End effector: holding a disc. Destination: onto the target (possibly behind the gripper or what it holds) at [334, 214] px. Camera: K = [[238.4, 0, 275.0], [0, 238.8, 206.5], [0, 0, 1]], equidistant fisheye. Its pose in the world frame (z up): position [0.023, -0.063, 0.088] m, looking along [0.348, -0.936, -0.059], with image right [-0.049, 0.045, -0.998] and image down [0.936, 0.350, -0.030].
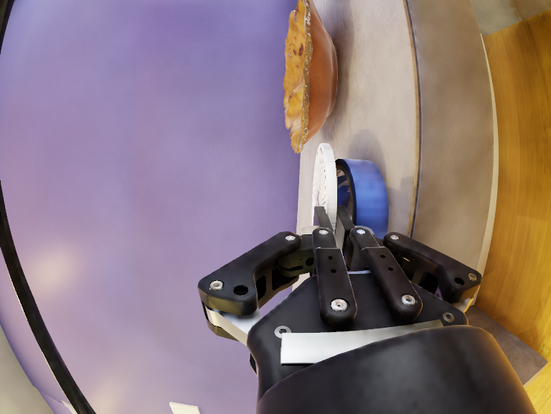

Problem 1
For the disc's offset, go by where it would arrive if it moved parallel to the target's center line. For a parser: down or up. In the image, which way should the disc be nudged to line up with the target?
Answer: down
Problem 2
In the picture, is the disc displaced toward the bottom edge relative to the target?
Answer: No
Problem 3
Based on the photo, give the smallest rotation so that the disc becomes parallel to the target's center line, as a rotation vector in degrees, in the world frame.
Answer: [-6, -2, 0]
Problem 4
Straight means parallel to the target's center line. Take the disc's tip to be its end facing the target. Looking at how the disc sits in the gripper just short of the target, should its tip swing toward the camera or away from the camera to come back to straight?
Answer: Its tip should swing 7° away from the camera.
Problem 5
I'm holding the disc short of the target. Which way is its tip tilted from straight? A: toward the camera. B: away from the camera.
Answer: A
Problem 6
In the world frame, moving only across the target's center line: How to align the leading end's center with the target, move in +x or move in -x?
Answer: +x
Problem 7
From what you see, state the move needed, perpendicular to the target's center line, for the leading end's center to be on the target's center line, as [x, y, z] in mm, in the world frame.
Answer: [6.2, 6.5, 0.0]
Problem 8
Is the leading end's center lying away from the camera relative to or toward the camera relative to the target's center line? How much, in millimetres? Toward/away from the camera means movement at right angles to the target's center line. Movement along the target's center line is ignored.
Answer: Unclear from this view: somewhere between 6 mm toward and 6 mm away. A closer look or another angle would help.
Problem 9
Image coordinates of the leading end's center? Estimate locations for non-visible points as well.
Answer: [326, 204]
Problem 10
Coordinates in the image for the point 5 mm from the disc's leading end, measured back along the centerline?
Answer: [320, 204]
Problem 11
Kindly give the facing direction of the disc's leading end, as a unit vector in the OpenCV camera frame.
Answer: [1.00, 0.03, -0.06]
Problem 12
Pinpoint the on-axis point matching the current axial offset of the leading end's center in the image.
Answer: [327, 213]
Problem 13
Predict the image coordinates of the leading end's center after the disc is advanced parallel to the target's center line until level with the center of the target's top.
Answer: [333, 204]
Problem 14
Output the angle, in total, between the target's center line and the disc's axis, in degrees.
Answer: 7°
